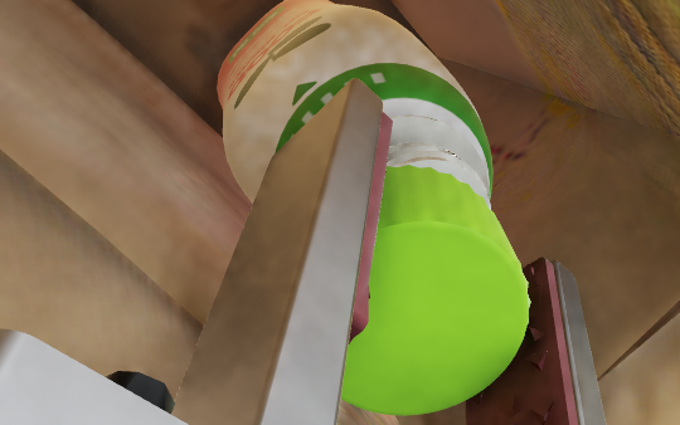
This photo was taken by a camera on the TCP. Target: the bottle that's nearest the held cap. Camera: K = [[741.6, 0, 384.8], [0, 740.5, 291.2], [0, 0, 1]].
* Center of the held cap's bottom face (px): (398, 266)
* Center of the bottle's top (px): (426, 227)
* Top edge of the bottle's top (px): (428, 158)
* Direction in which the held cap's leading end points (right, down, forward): [-0.12, -0.51, 0.85]
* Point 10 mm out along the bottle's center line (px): (442, 246)
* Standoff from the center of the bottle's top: 23.3 mm
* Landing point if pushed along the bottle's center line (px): (367, 218)
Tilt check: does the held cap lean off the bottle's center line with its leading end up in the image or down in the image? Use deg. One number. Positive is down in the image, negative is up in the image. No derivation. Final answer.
-7
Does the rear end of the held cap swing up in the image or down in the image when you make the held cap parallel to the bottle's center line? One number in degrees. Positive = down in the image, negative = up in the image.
-7
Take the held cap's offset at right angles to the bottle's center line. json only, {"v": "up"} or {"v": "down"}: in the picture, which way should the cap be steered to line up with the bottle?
{"v": "down"}
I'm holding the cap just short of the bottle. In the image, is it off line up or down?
up
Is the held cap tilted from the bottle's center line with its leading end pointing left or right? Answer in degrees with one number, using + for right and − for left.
6
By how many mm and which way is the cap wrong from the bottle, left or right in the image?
10.8 mm left
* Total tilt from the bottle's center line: 9 degrees
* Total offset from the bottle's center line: 11.1 mm
